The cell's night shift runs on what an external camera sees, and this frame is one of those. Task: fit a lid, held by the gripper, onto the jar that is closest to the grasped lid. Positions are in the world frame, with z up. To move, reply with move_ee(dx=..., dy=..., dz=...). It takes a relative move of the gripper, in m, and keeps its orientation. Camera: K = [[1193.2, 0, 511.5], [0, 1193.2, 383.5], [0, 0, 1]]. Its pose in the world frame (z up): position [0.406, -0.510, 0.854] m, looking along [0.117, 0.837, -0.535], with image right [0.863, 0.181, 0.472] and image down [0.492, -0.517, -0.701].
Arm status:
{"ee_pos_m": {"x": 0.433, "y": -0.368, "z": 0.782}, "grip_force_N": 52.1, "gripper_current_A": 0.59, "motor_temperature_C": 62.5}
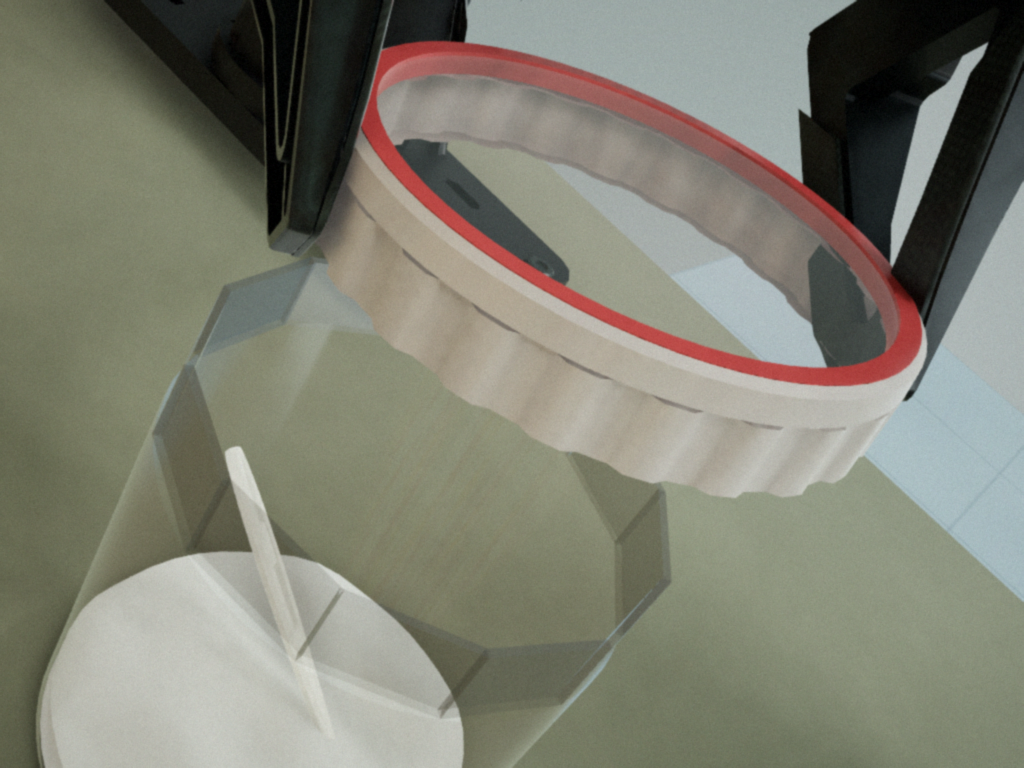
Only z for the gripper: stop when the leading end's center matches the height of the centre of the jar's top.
move_ee(dx=0.000, dy=0.000, dz=-0.029)
